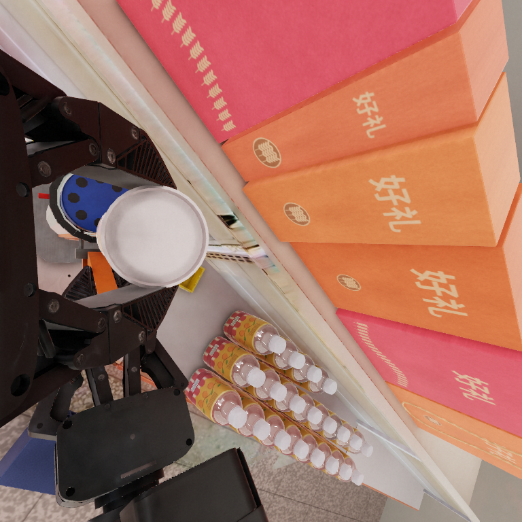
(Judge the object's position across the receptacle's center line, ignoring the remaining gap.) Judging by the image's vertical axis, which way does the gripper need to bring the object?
Up
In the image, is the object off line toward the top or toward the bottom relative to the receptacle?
Toward the bottom
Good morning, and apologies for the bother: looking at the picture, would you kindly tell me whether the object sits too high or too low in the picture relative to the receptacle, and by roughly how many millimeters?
Too low, by 32 mm
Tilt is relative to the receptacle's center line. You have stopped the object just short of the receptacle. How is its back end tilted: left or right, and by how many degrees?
Left, 7°
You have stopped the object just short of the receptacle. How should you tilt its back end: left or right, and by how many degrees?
Right, 7°
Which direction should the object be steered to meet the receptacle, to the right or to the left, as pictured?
It should be steered to the left.
